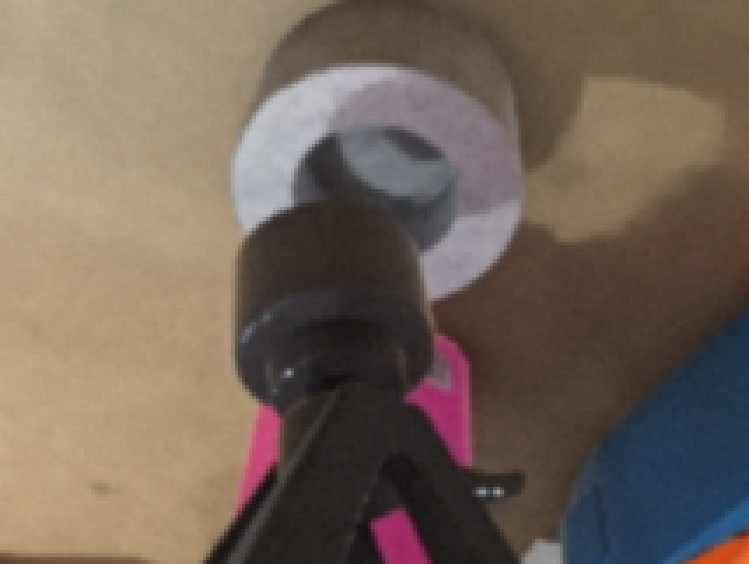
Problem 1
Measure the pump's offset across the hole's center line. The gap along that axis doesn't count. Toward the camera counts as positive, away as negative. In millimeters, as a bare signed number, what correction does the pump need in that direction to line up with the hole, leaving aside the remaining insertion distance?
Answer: -1.4

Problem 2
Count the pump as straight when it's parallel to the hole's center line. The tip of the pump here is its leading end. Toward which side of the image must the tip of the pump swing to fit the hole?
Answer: Right

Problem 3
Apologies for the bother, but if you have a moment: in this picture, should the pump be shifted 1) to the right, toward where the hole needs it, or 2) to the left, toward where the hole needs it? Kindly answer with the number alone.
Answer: 1

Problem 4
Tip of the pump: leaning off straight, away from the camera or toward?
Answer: Toward
